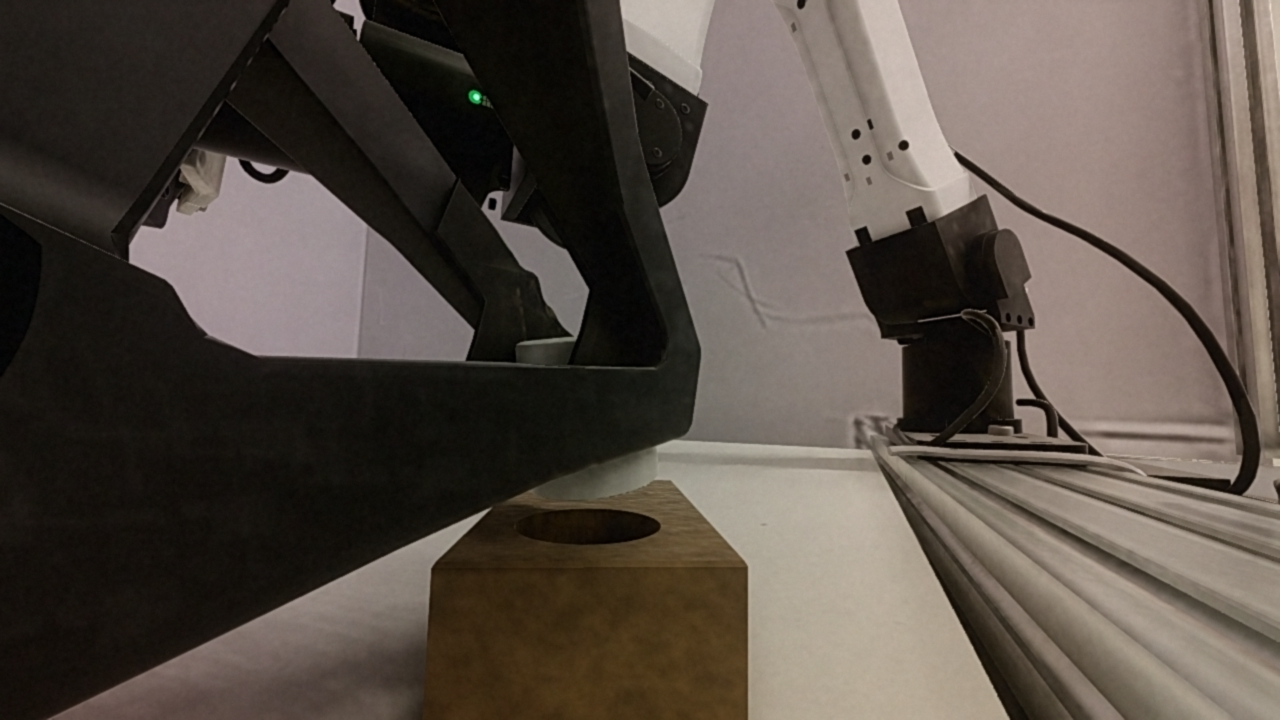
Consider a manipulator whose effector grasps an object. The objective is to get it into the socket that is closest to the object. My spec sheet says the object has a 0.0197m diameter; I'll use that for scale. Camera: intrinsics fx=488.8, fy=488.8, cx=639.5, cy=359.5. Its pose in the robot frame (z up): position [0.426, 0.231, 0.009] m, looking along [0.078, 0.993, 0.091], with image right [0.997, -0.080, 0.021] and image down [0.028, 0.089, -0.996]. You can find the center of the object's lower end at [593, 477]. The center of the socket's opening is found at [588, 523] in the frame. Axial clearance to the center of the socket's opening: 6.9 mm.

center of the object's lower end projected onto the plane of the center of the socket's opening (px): [592, 524]
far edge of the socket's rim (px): [589, 508]
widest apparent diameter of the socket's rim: 146 px
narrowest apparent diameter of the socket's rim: 36 px
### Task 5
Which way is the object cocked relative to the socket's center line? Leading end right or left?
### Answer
right
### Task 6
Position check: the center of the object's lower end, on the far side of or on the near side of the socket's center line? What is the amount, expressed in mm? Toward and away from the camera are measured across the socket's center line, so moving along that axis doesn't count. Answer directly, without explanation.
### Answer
0.1 mm to the near side
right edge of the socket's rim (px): [660, 523]
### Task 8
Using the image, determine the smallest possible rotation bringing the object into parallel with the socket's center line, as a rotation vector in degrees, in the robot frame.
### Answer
[-9, 6, 0]
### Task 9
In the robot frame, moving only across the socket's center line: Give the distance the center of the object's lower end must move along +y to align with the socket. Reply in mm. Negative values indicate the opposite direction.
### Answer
+0.1
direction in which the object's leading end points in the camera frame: [0.08, 0.99, 0.08]
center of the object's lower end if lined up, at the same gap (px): [590, 477]
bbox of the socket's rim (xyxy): [514, 508, 660, 544]
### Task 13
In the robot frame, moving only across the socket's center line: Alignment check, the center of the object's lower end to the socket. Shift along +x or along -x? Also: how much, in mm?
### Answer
0.5 mm -x
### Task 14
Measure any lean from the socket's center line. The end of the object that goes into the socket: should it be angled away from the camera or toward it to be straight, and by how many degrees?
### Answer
Toward the camera, 9°
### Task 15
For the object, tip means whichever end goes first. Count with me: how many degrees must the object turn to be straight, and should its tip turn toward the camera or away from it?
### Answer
9 degrees, toward the camera.
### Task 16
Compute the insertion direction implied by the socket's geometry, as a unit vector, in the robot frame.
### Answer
[0.00, 0.00, -1.00]
